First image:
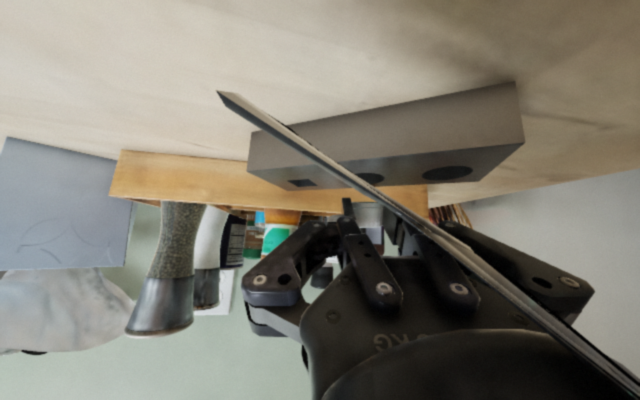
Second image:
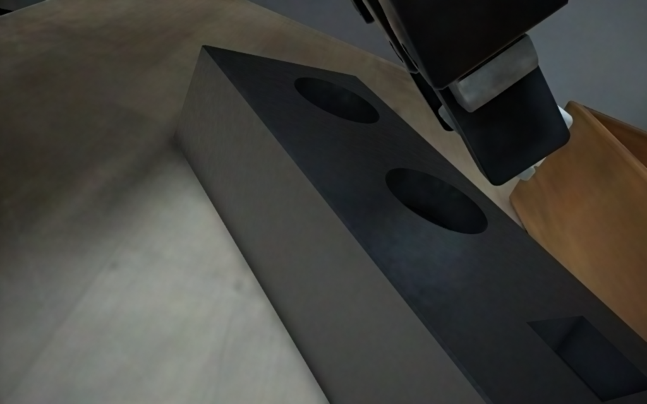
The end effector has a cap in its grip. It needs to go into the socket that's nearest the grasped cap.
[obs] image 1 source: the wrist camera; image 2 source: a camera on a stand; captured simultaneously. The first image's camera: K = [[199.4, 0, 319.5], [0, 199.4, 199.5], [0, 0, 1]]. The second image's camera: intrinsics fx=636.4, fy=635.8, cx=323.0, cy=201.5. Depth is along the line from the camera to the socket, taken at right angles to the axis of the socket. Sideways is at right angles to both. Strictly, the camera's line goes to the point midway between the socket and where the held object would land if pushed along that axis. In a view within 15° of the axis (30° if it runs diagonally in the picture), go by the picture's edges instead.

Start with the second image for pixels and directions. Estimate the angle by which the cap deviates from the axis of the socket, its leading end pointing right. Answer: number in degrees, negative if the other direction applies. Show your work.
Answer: Leading end at (482, 145)
10 mm back along its center line: (507, 115)
If it were straight, that would be at (501, 112)
The difference has a component of 6.8 px right
At about 3.89 px/mm, that's 6.8 / 3.89 = 1.7 mm
Its back end leans asin(1.7 / 10) = 10° that way, so its leading end points left
So: -10

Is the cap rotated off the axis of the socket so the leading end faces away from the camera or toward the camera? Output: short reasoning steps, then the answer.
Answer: If it were straight, the cap would be seen about 74° from end-on
It's seen about 83° from end-on
Its back end leans 83 - 74 = 9° away from the camera, so its leading end points toward the camera
So: toward

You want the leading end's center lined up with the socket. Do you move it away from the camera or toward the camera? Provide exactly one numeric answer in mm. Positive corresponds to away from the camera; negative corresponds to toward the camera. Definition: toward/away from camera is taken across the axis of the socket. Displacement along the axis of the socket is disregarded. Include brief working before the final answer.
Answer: The second image: leading end at (482, 145), socket at (436, 199)
The first image: leading end at (365, 202), socket at (364, 179)
Let g be the gap along the axis, d the offset away from the second image's camera, and s the offset to the right in the second image
s ≈ 3.5 mm
In the second image it looks 18.5 mm out along the axis: 0.93 g + 0.38 d = 18.5
In the first image it looks 0.3 mm across the axis (right is positive): 0.74 d - 0.67 s = 0.3
Solving: g = 18.4 mm, d = 3.6 mm
So: -3.6

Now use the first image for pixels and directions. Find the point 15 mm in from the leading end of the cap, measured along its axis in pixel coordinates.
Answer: (364, 220)

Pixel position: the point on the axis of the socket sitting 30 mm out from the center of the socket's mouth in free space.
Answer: (364, 215)

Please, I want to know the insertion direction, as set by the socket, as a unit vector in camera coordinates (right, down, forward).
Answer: [0.05, -0.98, 0.20]

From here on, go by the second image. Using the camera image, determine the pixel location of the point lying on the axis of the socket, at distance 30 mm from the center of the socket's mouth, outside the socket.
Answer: (490, 104)

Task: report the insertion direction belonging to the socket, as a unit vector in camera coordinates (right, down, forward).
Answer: [-0.38, 0.81, 0.45]

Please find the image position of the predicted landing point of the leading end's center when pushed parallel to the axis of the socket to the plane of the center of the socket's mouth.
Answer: (450, 201)

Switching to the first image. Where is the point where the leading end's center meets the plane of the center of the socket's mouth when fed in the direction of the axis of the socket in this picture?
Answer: (365, 181)
